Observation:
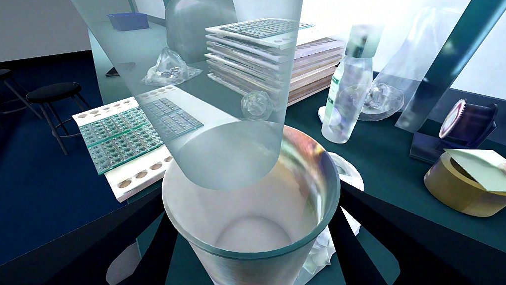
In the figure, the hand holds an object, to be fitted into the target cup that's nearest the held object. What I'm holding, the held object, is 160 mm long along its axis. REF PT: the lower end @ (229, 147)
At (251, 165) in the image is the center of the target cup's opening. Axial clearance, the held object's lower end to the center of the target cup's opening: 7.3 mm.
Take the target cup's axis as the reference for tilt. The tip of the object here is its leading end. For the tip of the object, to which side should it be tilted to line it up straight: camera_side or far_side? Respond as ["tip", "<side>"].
["tip", "camera_side"]
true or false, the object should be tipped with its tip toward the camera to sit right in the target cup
true
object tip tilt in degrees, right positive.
3
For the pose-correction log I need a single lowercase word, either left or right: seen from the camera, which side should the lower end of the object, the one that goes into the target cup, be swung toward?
left
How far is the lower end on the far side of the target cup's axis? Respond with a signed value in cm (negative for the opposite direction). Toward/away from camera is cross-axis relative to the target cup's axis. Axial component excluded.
+0.8
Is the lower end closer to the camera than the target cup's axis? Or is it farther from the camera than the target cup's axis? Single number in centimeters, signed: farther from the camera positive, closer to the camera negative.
+0.8
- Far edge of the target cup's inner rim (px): (244, 122)
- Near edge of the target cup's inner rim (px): (263, 252)
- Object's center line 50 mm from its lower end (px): (209, 43)
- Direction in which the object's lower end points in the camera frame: [0.06, 0.73, 0.68]
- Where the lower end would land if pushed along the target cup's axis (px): (231, 157)
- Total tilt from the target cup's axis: 5°
